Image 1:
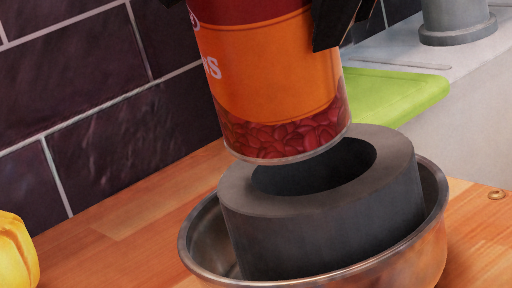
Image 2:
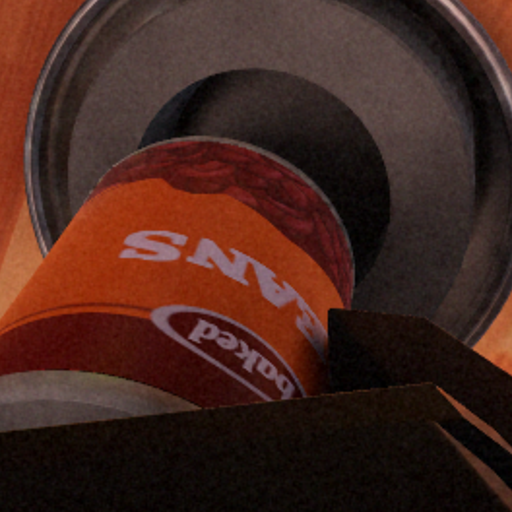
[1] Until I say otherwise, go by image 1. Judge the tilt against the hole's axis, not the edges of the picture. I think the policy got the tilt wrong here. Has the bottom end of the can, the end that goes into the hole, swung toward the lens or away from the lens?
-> away
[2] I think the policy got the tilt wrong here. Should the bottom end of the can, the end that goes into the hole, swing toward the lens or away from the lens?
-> toward
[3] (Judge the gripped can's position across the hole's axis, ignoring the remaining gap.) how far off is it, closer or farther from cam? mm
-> closer, 3.9 mm
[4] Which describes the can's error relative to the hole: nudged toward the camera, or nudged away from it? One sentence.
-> It's nudged toward the camera.
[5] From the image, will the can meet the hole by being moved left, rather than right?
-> No
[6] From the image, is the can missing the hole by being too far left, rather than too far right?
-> Yes
